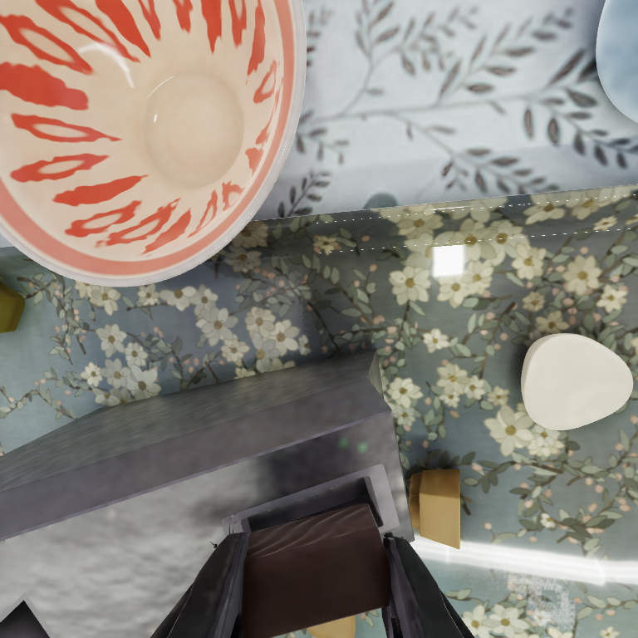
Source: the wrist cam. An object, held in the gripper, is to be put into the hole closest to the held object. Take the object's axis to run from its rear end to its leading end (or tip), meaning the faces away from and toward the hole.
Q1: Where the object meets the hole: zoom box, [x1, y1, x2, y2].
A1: [190, 348, 480, 638]
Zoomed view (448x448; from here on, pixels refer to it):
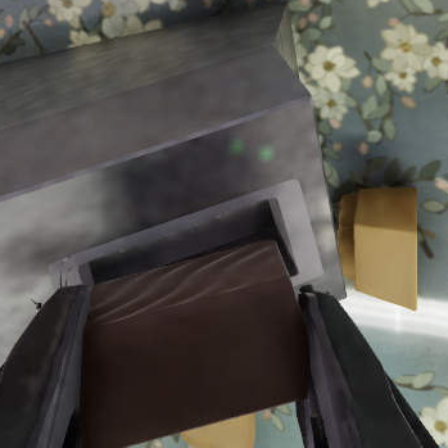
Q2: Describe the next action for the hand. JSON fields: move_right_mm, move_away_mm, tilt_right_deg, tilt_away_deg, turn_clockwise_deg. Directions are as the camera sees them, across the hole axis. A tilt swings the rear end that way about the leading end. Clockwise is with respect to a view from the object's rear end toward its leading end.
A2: {"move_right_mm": 0.9, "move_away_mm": -1.6, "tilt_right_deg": 6, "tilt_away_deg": 29, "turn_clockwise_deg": -2}
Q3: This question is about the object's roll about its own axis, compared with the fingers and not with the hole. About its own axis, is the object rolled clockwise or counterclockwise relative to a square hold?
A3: counterclockwise
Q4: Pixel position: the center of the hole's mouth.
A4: (191, 271)
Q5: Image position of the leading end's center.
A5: (194, 303)
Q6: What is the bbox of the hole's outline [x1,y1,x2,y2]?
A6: [71, 193, 299, 347]
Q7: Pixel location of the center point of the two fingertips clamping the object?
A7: (196, 318)
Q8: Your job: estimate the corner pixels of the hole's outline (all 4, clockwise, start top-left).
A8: (71, 267), (282, 193), (299, 274), (101, 347)
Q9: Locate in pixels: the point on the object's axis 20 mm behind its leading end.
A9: (192, 362)
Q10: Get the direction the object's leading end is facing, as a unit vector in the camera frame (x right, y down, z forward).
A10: [0.00, 0.16, 0.99]
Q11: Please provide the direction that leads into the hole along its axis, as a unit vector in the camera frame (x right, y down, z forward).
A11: [-0.22, -0.29, 0.93]
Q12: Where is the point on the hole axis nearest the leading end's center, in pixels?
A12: (197, 294)
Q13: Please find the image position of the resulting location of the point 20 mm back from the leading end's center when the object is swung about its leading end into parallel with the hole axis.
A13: (224, 421)
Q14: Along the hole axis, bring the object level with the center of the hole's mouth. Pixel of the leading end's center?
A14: (187, 279)
